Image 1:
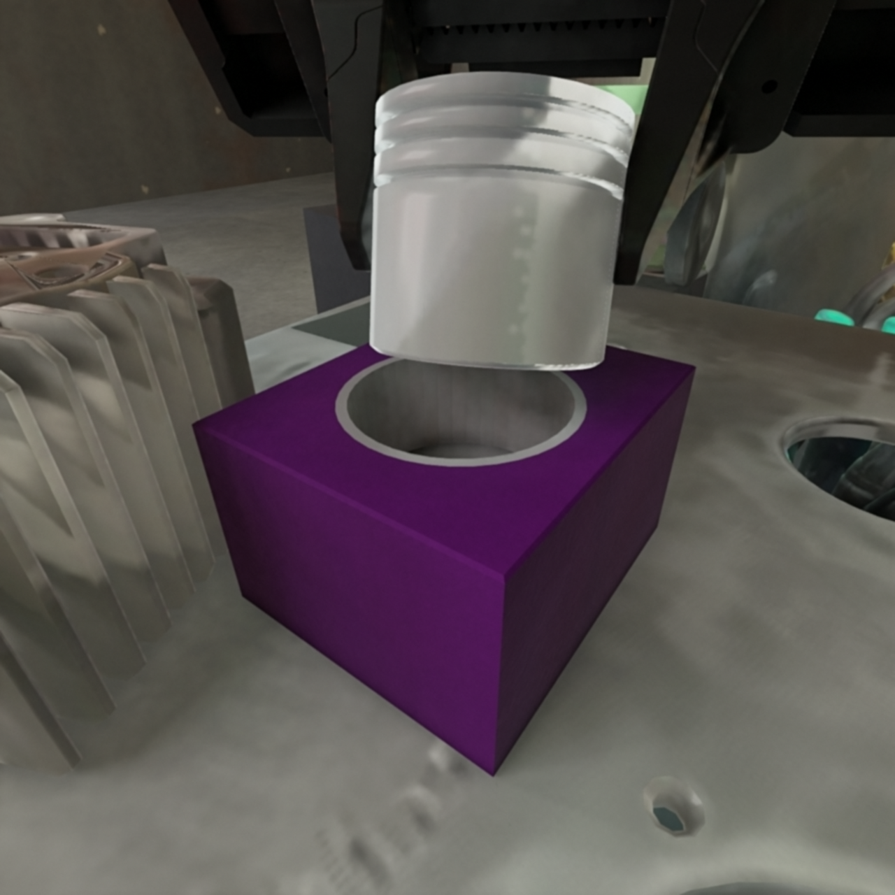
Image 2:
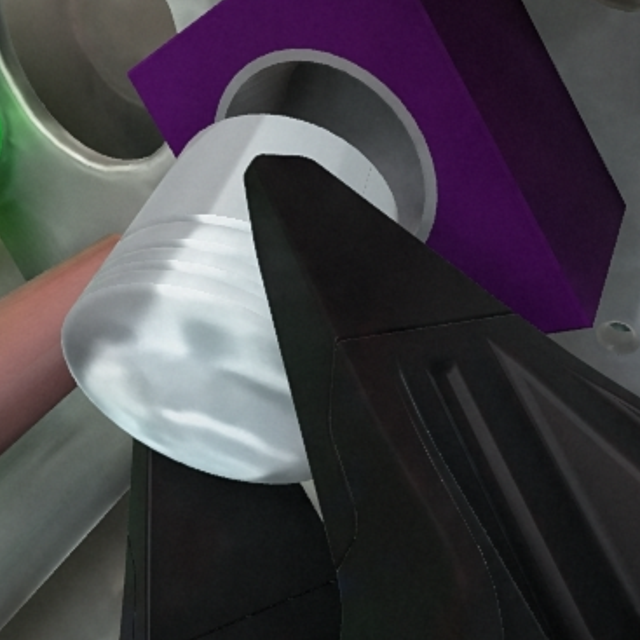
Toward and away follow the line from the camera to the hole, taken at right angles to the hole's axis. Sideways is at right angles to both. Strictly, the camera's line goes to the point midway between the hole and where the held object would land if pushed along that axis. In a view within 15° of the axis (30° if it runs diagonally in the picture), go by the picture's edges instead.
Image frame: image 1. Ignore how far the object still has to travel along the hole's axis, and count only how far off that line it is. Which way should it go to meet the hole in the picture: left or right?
Left

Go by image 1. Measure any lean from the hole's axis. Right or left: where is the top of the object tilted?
right

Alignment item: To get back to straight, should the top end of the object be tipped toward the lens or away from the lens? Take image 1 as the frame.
The top end should be tipped 18° toward the lens.

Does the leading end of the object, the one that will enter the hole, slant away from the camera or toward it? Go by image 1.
toward

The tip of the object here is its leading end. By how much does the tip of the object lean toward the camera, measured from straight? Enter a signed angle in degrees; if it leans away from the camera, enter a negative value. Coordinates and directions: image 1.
18°
